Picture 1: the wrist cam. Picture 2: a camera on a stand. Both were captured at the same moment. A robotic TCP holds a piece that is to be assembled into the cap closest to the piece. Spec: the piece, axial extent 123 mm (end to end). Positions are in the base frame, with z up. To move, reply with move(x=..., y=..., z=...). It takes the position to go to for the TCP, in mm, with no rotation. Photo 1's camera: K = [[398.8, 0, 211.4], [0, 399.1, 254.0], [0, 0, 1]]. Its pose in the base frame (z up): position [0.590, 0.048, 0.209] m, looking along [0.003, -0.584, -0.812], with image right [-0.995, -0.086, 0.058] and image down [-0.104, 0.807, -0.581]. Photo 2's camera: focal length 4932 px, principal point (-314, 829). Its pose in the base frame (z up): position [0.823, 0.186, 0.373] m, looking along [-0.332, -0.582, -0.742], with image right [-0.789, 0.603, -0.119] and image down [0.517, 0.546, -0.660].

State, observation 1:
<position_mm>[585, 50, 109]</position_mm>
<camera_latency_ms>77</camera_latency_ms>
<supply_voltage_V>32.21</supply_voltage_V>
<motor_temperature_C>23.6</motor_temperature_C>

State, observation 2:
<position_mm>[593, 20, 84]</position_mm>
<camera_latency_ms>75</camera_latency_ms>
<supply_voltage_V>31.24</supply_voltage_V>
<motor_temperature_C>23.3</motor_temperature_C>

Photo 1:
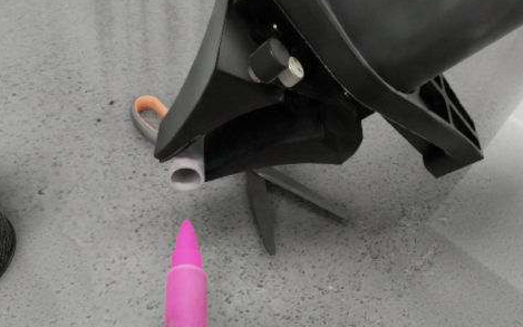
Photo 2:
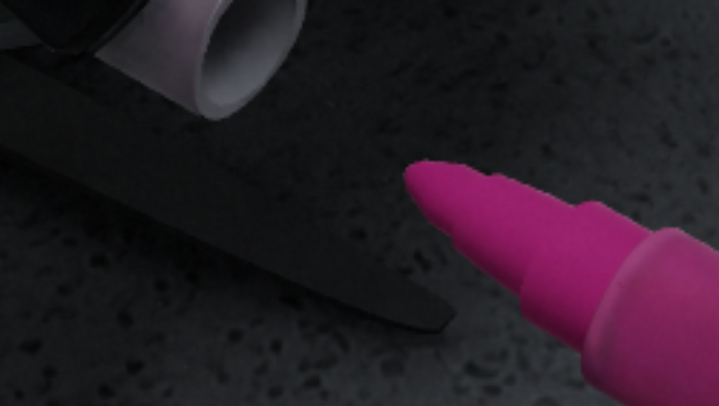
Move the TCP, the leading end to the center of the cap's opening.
move(x=596, y=3, z=90)
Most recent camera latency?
75 ms
